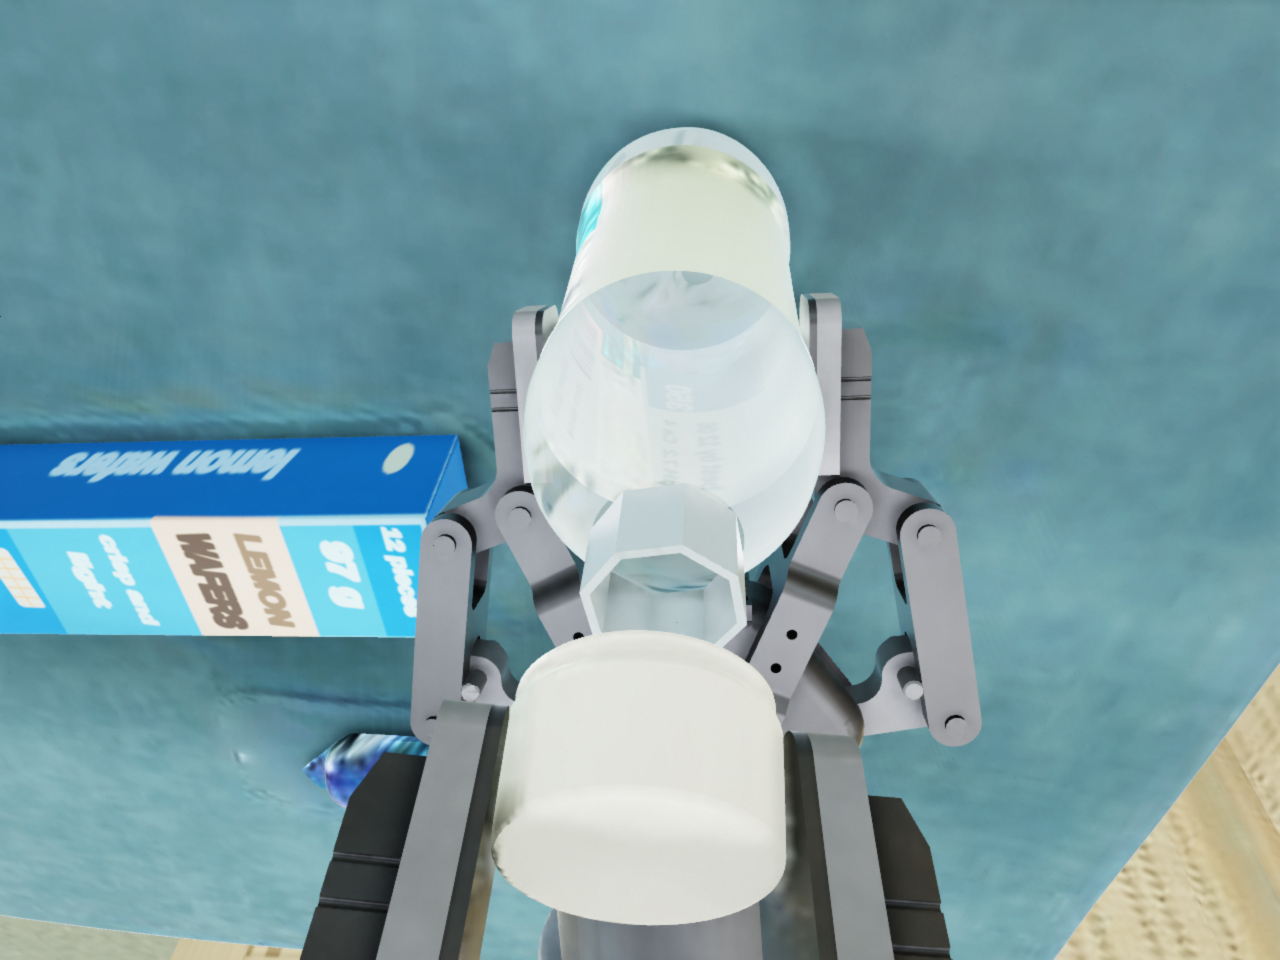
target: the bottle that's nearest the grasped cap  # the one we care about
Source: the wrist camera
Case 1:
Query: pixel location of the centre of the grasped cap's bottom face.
[645, 708]

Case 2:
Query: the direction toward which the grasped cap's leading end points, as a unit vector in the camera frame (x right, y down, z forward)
[0.05, -0.68, 0.73]

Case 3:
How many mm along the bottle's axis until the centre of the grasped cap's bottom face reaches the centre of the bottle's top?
29.5 mm

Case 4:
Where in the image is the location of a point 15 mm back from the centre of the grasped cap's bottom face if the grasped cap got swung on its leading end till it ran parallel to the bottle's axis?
[637, 823]

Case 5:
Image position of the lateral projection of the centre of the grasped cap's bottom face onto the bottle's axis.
[655, 775]

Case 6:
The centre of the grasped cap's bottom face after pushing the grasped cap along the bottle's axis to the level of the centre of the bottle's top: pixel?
[656, 544]

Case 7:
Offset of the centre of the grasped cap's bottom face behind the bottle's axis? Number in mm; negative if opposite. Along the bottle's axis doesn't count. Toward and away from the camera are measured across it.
-12.5

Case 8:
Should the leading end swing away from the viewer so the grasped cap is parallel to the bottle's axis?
Yes
